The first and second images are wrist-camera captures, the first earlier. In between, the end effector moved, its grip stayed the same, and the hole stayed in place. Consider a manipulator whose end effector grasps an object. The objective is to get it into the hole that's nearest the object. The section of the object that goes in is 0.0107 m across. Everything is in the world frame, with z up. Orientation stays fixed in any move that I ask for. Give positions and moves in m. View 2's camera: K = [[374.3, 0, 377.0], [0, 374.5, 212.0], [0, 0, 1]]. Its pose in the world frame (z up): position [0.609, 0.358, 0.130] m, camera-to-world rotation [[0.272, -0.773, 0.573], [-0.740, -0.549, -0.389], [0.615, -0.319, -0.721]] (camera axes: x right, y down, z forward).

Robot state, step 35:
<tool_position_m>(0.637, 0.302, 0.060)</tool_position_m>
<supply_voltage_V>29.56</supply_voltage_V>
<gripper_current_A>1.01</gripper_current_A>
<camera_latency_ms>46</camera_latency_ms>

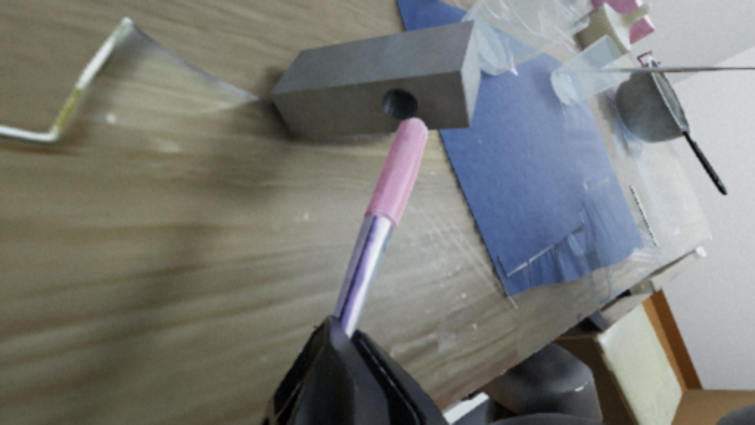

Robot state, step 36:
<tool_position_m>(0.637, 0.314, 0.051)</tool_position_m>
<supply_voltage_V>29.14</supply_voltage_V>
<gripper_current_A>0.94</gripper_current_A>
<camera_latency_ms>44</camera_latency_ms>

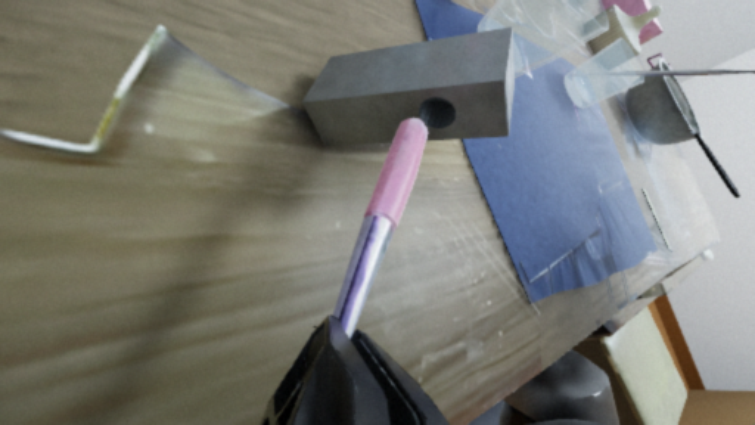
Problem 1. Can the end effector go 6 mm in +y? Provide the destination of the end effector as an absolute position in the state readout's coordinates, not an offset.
(0.637, 0.320, 0.051)

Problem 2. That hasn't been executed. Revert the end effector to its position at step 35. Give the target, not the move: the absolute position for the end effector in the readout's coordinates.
(0.637, 0.302, 0.060)
